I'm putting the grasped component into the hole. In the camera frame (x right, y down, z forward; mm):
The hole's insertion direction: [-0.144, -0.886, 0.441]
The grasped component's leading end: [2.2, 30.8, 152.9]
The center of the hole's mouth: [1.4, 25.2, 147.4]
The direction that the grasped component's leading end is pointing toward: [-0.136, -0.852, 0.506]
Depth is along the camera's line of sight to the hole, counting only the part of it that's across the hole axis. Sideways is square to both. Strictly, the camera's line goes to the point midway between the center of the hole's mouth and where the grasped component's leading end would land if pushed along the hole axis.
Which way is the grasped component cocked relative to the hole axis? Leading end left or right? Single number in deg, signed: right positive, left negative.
0

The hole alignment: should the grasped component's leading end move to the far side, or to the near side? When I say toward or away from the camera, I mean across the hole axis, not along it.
near side

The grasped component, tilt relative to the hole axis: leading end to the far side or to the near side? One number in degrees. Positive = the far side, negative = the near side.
4
